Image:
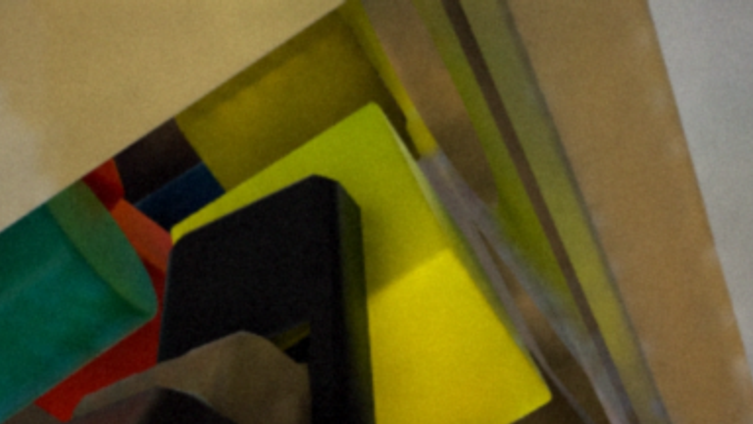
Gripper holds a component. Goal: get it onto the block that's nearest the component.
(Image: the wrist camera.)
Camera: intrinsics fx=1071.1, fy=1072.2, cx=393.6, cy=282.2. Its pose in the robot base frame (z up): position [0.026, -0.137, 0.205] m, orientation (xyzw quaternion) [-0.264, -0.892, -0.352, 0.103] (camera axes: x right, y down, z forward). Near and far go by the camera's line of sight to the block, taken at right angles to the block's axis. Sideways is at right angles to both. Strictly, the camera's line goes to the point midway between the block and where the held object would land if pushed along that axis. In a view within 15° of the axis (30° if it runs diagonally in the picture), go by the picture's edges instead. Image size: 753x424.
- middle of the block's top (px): (309, 146)
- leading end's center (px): (329, 238)
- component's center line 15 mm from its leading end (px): (358, 314)
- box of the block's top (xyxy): [178, 20, 425, 258]
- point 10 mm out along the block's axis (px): (330, 179)
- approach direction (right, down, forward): [-0.37, -0.57, 0.73]
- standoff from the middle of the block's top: 28.9 mm
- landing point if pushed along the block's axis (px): (266, 132)

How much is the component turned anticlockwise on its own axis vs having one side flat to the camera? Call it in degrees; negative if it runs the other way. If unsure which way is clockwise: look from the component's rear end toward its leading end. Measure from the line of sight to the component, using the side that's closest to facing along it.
14

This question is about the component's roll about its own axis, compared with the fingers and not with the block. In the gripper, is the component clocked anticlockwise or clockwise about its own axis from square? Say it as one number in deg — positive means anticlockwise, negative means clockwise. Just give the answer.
-1

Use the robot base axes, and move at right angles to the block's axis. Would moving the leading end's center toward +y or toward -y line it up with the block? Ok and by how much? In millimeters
+y, 6.2 mm

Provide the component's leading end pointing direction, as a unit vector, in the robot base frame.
[-0.11, -0.01, -0.99]

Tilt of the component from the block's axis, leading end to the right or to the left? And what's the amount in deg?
right, 7°

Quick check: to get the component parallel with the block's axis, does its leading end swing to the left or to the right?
left

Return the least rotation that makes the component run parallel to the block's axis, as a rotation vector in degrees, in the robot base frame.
[0, -7, 0]

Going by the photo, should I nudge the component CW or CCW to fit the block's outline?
Nudge it 4° CW.

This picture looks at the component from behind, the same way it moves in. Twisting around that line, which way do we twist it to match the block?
Clockwise.

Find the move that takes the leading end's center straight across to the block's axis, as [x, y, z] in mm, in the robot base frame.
[-4.2, 6.2, 0.0]

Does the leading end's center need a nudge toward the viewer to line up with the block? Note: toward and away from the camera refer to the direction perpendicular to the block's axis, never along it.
no

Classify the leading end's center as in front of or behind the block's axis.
in front
